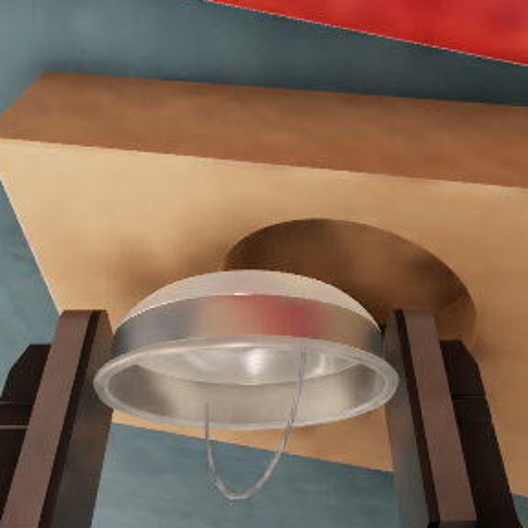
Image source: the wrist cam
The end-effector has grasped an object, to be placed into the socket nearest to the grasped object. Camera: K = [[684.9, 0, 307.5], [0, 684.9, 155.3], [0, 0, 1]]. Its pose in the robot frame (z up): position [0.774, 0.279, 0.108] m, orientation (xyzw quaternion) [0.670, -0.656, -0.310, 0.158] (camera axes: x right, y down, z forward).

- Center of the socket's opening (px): [342, 314]
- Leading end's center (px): [250, 310]
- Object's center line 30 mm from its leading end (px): [246, 490]
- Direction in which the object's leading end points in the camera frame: [-0.03, -0.83, 0.56]
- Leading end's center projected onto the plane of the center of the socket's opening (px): [262, 273]
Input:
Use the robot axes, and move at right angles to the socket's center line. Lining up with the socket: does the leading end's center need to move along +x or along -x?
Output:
-x
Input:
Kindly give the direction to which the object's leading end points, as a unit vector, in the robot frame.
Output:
[0.30, 0.21, -0.93]
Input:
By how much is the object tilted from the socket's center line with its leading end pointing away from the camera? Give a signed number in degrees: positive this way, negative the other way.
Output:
-15
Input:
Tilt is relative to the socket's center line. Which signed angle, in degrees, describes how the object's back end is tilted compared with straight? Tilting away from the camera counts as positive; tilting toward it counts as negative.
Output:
+15°
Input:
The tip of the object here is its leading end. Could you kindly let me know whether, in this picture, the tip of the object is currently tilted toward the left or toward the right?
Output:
The tip is tilted toward the left.
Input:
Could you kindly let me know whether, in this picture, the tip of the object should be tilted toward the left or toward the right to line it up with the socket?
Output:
The tip should be tilted toward the right.
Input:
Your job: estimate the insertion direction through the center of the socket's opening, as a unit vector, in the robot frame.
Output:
[0.00, 0.00, -1.00]
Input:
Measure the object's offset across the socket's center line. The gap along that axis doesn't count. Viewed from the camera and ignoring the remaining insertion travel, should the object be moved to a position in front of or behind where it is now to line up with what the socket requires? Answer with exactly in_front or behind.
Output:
behind
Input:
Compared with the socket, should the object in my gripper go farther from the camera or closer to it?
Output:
It should go farther from the camera.
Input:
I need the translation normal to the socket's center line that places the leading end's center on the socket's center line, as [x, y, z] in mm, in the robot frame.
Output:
[-9.5, -15.4, 0.0]
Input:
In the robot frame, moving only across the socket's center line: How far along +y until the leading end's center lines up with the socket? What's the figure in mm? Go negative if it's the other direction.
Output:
-15.4
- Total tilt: 21°
